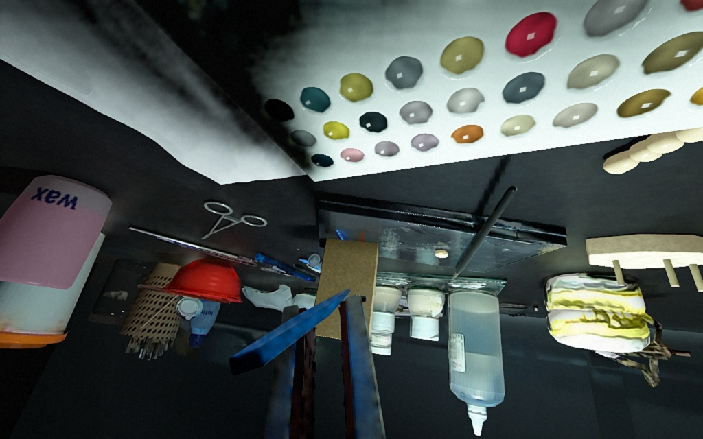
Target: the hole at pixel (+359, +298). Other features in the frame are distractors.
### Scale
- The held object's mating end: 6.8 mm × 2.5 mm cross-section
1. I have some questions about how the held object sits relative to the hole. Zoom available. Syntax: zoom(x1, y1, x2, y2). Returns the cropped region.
zoom(310, 250, 410, 350)
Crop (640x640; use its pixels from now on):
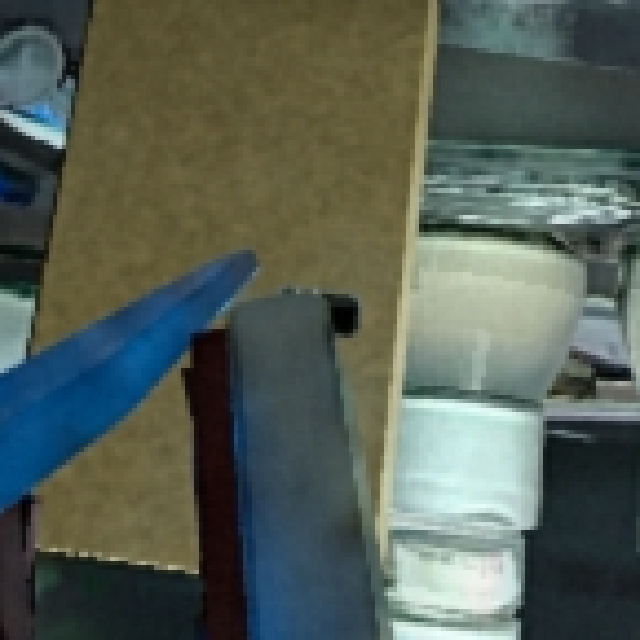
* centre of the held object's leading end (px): (229, 268)
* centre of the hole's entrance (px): (317, 311)
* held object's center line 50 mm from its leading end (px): (157, 317)
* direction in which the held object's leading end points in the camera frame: [0.08, 0.20, 0.98]
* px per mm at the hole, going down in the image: 9.8
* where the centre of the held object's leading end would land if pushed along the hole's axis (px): (244, 285)
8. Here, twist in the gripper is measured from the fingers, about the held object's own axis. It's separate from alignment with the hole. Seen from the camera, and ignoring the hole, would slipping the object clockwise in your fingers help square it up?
Yes
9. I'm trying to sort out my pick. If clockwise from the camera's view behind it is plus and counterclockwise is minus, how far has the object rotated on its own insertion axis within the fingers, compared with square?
-12°
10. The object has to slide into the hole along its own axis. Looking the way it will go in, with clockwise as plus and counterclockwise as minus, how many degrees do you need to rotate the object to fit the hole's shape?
+27°
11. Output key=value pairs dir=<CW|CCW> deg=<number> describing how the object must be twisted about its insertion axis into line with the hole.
dir=CW deg=27
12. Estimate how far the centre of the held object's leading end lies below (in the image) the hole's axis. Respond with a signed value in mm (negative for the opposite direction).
-2.9
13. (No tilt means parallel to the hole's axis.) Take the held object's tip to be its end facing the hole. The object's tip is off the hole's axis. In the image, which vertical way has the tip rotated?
Up
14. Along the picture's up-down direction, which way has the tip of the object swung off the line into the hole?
Upward
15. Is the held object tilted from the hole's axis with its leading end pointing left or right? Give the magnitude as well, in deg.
left, 1 degree
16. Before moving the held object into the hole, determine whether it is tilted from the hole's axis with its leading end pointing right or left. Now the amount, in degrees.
left, 1 degree
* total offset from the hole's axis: 8.3 mm
